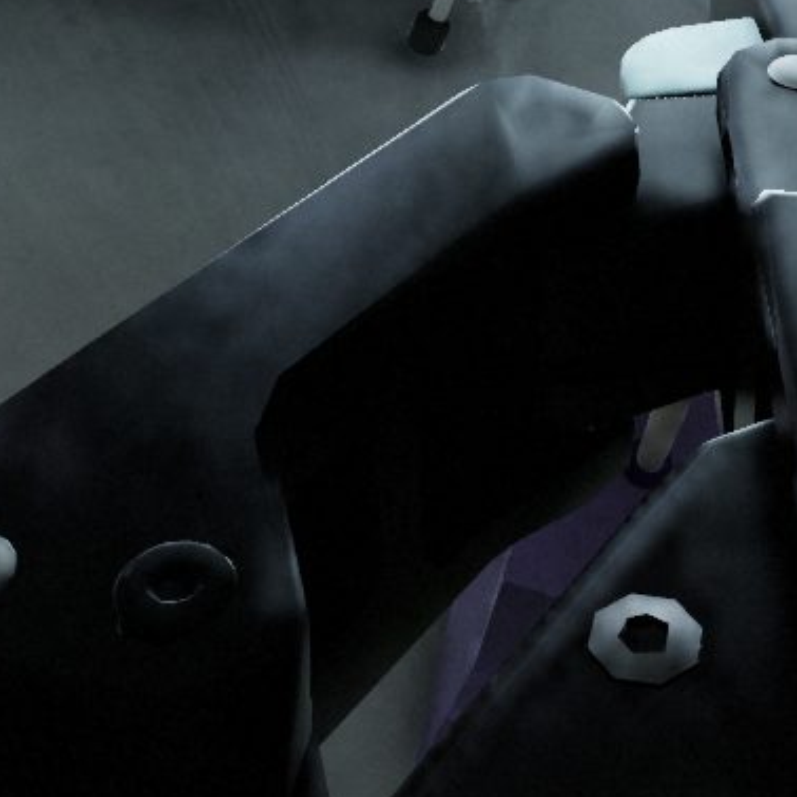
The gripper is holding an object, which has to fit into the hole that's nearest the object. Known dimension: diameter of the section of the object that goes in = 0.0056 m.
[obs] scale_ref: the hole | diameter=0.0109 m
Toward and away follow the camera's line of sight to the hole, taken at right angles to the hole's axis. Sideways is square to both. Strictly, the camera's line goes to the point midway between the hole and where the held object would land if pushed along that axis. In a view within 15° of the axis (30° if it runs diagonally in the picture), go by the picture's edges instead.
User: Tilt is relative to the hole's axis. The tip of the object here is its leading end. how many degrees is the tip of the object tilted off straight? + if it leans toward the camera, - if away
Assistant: -20.8°
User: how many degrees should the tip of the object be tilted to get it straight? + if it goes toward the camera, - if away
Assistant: +20.8°
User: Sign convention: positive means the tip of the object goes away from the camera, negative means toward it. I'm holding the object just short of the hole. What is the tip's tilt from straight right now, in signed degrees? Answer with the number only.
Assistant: 20.8
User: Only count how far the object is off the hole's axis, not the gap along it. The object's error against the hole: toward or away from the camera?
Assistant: Toward
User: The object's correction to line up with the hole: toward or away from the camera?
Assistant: Away
